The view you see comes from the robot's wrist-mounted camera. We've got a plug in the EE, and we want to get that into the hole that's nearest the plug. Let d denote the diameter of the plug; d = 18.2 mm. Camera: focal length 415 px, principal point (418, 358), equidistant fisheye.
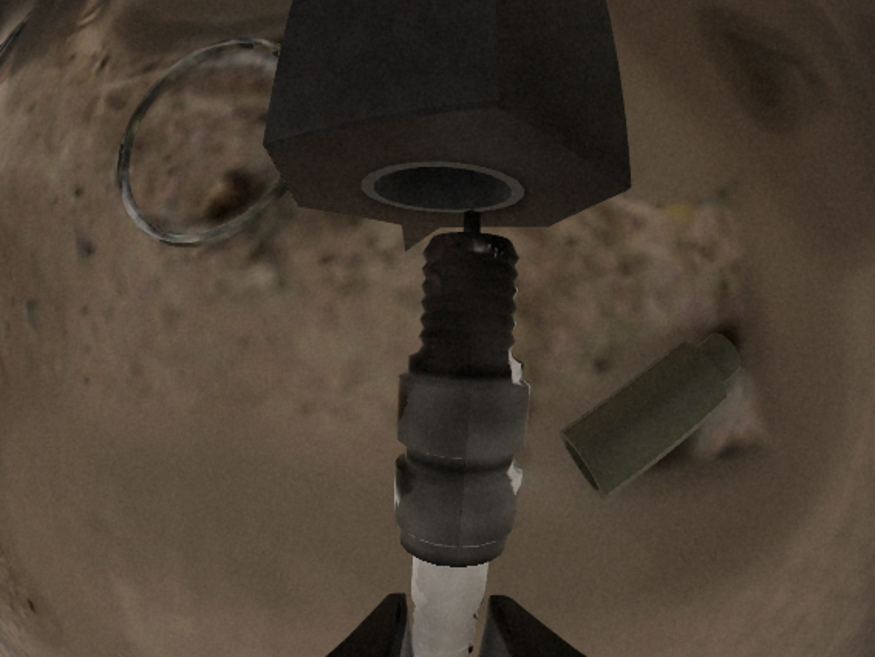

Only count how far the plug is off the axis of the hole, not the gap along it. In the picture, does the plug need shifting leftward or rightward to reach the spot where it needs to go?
It needs shifting leftward.
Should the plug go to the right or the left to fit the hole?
It should go to the left.
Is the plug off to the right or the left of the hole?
It's off to the right.
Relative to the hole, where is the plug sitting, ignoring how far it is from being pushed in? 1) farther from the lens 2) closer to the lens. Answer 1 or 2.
2
